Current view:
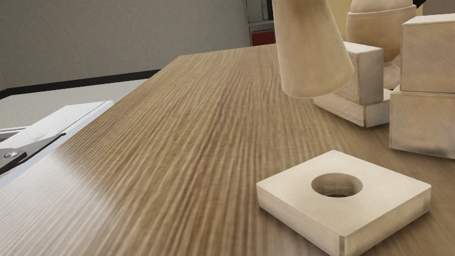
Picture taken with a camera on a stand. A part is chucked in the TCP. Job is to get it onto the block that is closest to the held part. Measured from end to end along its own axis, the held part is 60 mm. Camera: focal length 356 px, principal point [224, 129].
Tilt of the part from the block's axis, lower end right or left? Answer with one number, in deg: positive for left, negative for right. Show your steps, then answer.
Lower end at [317, 78]
20 mm back along its center line: [303, 24]
If it were straight, that would be at [313, 17]
The difference has a component of 10.3 px left
At about 3.24 px/mm, that's 10.3 / 3.24 = 3.2 mm
Its top leans asin(3.2 / 20) = 9° that way, so its lower end points right
Answer: -9
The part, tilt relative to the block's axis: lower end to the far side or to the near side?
far side
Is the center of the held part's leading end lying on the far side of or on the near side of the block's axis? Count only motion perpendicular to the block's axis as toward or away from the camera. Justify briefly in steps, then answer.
Lower end at [317, 78], block at [337, 184]
Gap along the axis ≈ 39.7 mm
Pushed straight on, it lands at [322, 180]
Its miss has a component of 3.9 px to the far side
Scale that way ≈ 1.33 px/mm
Offset = 3.9 / 1.33 = 2.9 mm
Answer: far side
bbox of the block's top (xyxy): [254, 149, 433, 238]
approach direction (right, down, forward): [0.14, 0.93, 0.34]
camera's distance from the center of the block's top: 13.9 cm
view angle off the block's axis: 60°
